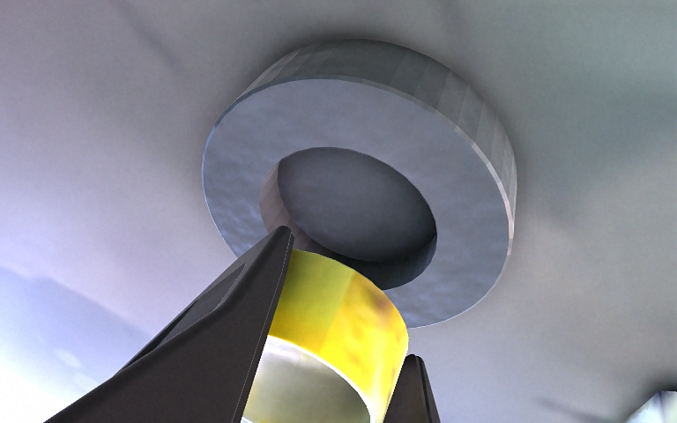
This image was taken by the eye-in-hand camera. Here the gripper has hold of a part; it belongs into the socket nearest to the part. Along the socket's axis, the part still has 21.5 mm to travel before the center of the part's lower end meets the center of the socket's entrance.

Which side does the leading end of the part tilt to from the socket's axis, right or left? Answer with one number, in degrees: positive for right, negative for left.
0
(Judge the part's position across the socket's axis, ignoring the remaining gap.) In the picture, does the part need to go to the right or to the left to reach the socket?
It needs to go to the left.
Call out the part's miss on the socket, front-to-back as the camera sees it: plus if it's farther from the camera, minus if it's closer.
+5.2 mm
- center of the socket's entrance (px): (344, 226)
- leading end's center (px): (315, 315)
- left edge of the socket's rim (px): (260, 188)
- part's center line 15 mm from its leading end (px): (286, 380)
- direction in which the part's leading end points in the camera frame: [0.32, -0.63, 0.71]
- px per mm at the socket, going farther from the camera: 3.1
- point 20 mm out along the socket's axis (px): (314, 291)
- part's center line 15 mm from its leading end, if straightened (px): (287, 380)
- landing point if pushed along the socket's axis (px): (346, 245)
